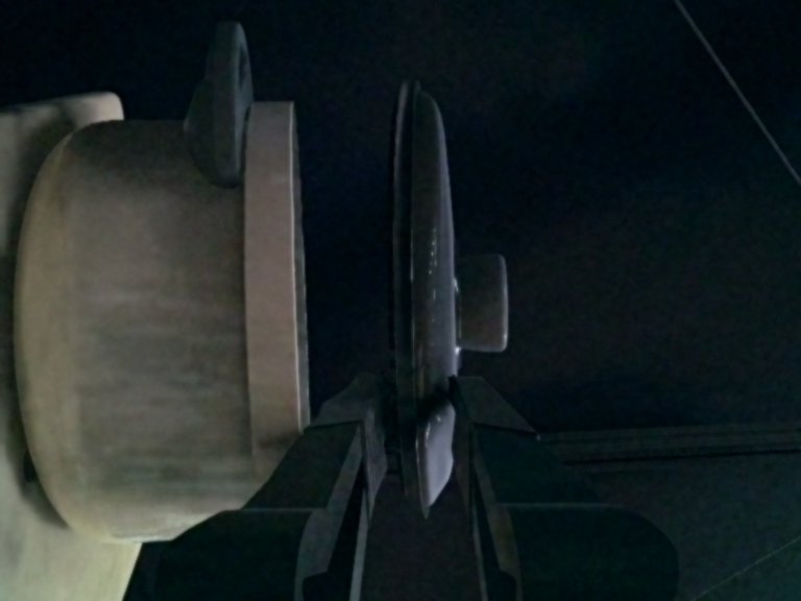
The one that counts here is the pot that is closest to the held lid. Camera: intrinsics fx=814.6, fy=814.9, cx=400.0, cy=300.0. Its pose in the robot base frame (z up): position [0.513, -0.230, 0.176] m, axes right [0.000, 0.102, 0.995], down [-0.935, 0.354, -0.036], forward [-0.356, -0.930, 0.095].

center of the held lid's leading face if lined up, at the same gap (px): [409, 319]
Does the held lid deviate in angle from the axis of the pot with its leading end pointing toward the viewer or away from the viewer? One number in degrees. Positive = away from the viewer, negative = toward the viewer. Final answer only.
10
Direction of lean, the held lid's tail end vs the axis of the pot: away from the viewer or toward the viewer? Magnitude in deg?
toward, 10°
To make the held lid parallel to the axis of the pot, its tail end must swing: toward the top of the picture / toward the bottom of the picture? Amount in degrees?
up, 1°
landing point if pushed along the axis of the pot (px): [303, 303]
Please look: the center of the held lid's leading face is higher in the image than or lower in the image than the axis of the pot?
higher
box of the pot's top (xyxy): [291, 101, 311, 545]
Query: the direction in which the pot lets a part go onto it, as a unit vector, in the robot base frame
[0.00, 0.00, -1.00]
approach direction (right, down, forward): [-0.99, 0.04, -0.10]
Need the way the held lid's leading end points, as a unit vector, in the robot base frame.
[-0.05, -0.16, -0.99]
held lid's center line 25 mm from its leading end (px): [493, 297]
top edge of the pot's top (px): [295, 106]
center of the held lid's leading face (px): [404, 299]
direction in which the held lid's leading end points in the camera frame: [-1.00, 0.02, 0.07]
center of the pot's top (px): [303, 323]
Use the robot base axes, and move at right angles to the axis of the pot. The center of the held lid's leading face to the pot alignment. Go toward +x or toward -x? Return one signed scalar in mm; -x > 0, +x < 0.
1.5
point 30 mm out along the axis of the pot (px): [414, 318]
